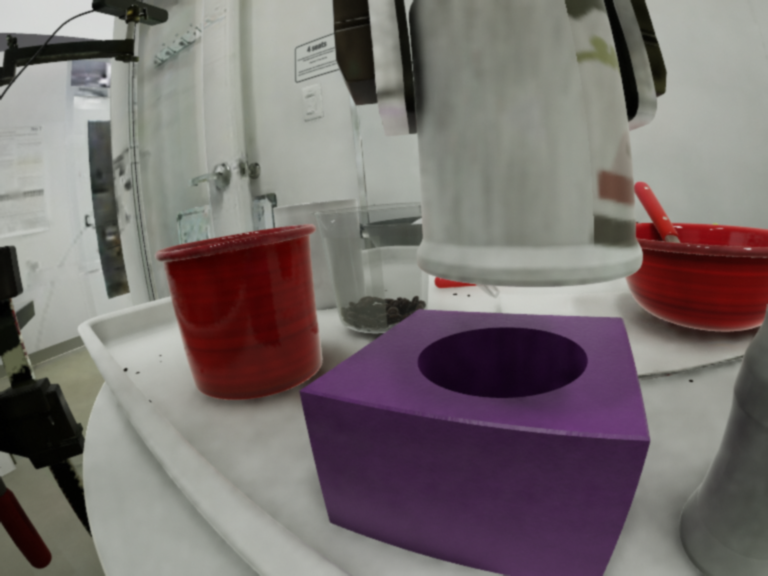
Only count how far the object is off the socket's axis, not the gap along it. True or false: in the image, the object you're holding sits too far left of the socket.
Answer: False

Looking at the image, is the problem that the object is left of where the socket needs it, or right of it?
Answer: It's right of it.

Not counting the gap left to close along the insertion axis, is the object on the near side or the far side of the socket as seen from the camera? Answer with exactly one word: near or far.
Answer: near

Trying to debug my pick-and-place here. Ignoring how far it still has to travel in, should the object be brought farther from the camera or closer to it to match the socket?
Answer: Farther
